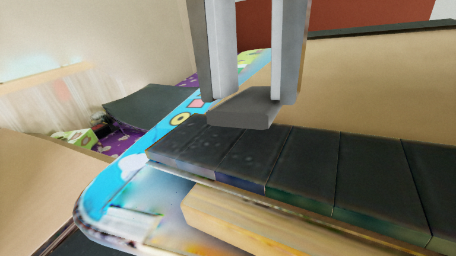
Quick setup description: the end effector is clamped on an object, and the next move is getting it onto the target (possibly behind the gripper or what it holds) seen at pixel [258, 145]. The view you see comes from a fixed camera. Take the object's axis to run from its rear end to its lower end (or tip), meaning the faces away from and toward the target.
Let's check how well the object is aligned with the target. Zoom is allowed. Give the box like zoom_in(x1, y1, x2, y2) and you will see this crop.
zoom_in(170, 50, 340, 220)
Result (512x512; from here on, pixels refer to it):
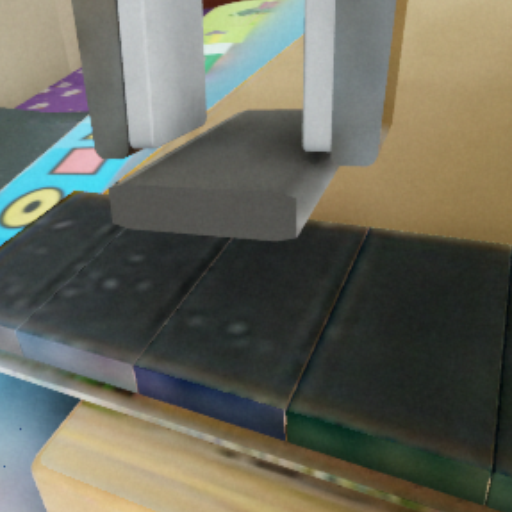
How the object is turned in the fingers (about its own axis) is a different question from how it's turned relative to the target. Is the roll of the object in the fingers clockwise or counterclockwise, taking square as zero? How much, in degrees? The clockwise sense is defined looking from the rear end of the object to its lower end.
0 degrees
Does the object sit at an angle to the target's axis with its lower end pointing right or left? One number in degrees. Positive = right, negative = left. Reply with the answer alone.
-3
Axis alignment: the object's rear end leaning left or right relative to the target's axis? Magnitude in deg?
right, 3 degrees
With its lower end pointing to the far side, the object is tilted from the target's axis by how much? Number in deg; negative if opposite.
-10
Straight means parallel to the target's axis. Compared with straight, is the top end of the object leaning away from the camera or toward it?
Away
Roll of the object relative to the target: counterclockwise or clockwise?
counterclockwise
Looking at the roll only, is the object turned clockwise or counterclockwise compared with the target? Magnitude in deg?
counterclockwise, 6 degrees
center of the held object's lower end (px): (259, 175)
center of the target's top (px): (265, 288)
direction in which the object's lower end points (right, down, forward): [0.07, 0.93, 0.36]
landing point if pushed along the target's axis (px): (267, 288)
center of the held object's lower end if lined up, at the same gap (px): (256, 175)
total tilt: 10 degrees
